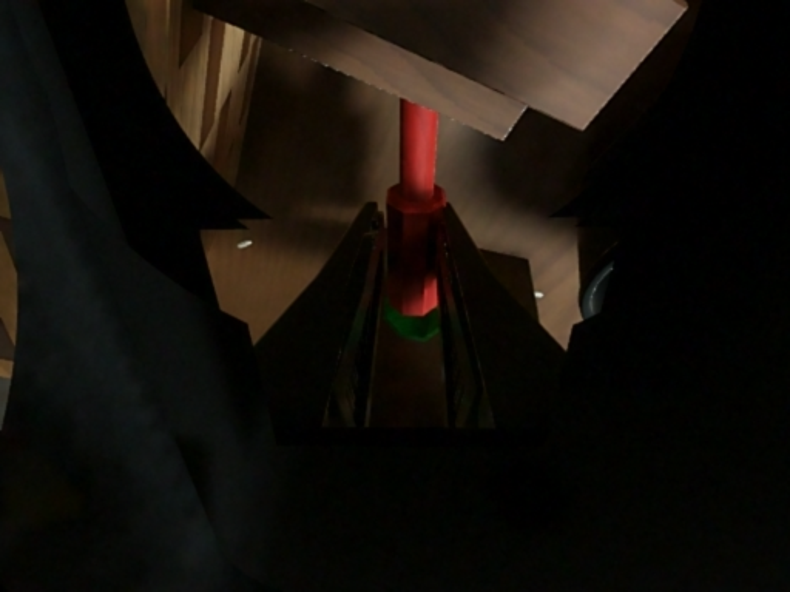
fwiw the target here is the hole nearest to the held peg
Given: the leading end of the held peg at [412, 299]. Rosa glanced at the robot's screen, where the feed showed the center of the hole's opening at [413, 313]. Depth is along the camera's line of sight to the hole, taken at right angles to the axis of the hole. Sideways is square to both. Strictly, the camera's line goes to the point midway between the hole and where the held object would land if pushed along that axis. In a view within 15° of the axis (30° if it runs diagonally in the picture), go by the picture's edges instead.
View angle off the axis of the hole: 38°
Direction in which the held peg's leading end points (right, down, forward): [0.00, 0.71, 0.71]
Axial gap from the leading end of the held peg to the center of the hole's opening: 7 mm
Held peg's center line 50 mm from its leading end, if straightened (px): [480, 161]
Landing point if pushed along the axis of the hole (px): [405, 312]

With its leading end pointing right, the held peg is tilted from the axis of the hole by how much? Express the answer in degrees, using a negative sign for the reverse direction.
17

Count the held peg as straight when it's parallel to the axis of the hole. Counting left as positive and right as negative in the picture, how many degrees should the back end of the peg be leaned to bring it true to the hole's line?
-17°

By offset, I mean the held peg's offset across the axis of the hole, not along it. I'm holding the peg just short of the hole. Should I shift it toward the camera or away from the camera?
I should shift it away from the camera.
